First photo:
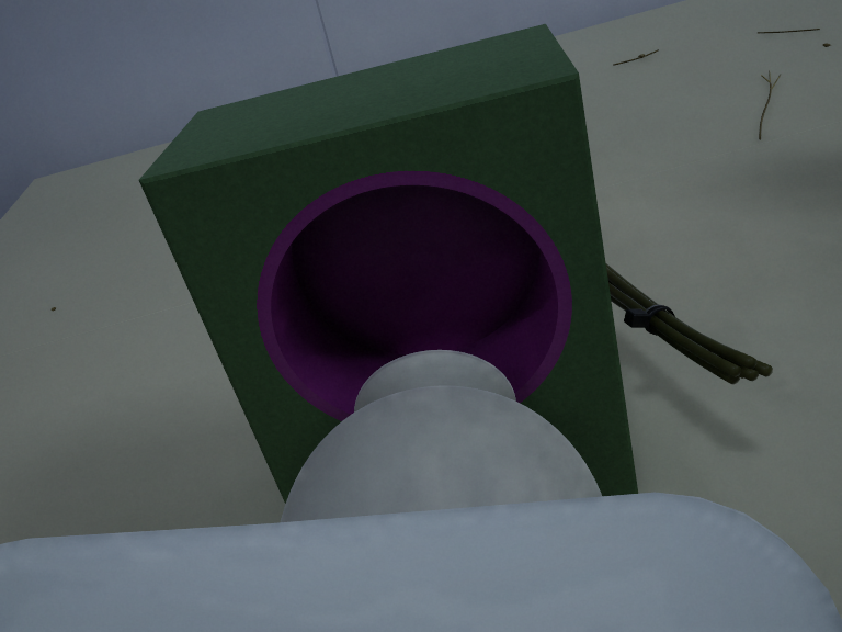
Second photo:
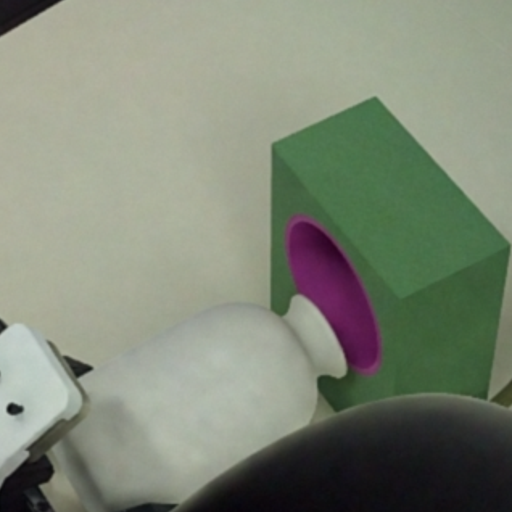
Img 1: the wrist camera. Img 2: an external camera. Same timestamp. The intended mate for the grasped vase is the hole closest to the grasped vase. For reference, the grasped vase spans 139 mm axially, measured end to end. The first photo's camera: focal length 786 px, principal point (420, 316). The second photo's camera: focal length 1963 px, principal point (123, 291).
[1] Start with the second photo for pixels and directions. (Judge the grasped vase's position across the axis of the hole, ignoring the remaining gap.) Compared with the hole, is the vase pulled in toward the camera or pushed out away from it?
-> Pushed out
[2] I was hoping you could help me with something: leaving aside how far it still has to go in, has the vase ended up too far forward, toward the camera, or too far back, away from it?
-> back
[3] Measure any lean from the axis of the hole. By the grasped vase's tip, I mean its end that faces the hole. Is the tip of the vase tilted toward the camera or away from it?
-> toward
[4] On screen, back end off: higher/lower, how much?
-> Lower, 3°
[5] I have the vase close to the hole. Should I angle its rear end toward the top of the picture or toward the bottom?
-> Top
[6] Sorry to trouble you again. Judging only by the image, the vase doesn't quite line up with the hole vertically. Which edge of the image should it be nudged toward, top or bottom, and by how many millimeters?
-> Top, 15 mm
